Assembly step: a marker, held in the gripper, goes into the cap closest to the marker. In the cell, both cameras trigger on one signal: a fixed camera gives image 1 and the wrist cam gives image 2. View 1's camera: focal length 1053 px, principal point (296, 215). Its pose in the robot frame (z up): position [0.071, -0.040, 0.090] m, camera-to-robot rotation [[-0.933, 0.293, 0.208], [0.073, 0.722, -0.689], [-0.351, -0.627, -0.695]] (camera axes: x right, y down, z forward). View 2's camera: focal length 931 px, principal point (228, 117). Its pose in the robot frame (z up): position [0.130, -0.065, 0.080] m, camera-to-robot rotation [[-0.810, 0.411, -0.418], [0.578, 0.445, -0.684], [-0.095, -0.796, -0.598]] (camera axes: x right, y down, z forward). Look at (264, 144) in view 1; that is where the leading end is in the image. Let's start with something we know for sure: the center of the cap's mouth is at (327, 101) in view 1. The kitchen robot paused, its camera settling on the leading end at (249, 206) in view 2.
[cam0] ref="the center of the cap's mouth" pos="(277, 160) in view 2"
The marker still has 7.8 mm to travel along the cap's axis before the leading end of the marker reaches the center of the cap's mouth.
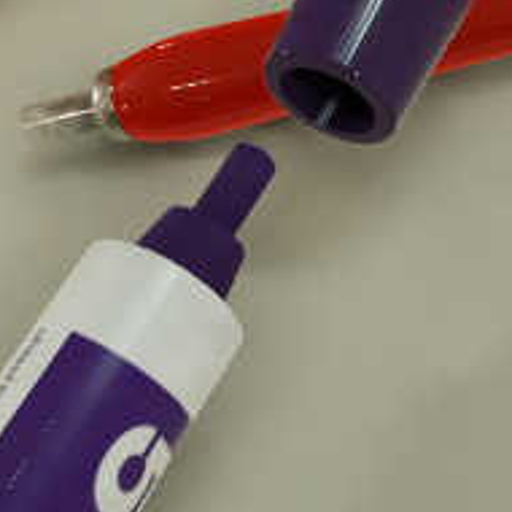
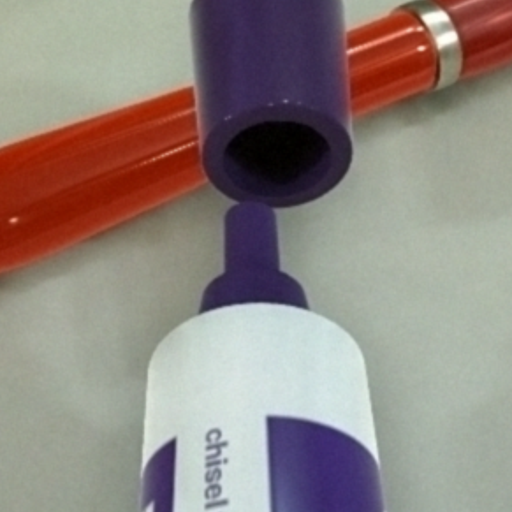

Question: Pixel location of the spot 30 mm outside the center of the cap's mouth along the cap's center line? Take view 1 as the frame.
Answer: (193, 348)
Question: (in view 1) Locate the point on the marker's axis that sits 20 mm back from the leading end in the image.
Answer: (162, 300)
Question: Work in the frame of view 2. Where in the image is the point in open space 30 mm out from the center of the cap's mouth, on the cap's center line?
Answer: (297, 434)
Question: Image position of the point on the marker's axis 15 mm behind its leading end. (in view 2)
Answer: (254, 331)
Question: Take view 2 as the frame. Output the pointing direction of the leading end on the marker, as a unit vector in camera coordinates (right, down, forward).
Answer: [-0.01, -0.61, 0.79]
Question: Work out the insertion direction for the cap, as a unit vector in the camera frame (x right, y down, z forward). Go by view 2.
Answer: [-0.02, -0.69, 0.73]
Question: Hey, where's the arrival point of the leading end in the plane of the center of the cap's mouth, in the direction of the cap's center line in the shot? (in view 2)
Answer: (247, 147)
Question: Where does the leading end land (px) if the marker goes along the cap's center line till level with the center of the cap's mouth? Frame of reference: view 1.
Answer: (297, 86)
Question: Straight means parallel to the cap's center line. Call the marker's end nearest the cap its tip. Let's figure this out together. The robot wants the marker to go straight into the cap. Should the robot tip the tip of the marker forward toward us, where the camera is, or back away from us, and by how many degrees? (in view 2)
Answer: Forward toward us, 5.7 degrees.
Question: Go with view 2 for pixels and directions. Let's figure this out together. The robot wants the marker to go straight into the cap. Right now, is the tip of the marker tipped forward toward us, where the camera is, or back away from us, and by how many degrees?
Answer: Back away from us, 5.7 degrees.
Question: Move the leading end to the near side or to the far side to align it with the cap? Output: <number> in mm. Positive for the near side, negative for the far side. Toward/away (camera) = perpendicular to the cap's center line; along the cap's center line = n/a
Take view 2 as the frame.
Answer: -2.1
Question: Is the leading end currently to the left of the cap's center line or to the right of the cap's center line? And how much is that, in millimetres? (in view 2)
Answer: left, 3.0 mm
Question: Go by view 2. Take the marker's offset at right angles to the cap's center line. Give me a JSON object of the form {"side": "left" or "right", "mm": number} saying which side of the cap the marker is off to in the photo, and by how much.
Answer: {"side": "left", "mm": 3.0}
